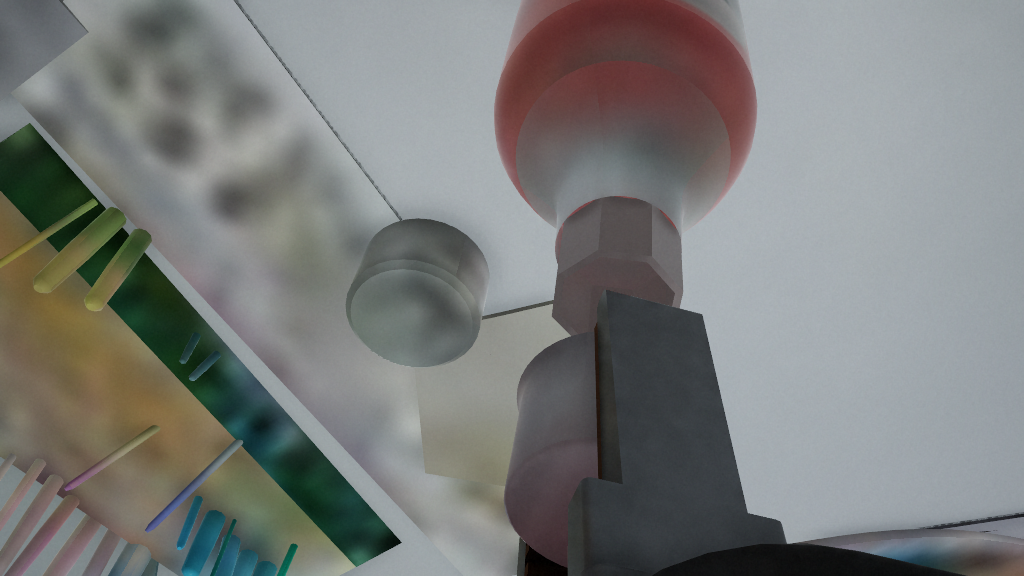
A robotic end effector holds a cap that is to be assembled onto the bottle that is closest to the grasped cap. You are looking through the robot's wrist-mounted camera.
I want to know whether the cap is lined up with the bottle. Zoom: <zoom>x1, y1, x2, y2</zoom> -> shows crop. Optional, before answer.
<zoom>420, 186, 810, 576</zoom>
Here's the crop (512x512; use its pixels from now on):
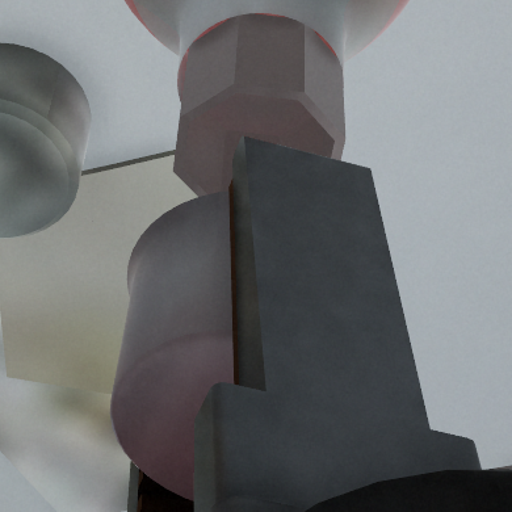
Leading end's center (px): (253, 289)
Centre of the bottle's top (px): (256, 155)
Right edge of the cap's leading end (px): (384, 299)
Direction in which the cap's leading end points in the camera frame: [0.14, -0.59, 0.79]
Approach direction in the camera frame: [0.12, -0.59, 0.80]
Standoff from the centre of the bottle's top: 25 mm
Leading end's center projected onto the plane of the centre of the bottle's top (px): (259, 165)

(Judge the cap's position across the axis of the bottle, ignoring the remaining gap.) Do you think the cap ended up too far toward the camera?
No

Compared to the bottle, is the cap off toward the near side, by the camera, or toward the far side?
Toward the far side, 2 mm.

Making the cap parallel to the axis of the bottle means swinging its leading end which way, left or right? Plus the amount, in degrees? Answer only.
Left, 1.2°
